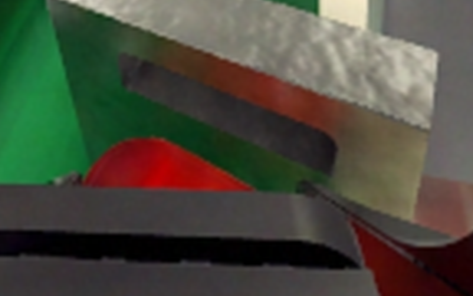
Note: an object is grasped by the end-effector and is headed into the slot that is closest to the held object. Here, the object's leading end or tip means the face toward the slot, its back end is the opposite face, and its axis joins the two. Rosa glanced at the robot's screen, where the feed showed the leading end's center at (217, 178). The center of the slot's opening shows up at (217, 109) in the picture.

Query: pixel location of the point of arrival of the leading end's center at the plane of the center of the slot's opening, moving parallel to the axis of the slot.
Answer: (230, 146)

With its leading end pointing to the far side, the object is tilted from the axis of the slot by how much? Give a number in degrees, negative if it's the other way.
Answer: +0.3

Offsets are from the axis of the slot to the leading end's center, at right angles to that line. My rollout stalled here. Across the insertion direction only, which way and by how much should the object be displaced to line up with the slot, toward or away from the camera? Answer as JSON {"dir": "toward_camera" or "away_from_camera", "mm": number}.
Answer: {"dir": "toward_camera", "mm": 12}

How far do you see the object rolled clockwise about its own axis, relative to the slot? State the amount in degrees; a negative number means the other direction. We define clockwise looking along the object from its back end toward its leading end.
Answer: +7.9

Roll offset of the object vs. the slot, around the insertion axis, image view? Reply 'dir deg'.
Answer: cw 7.9
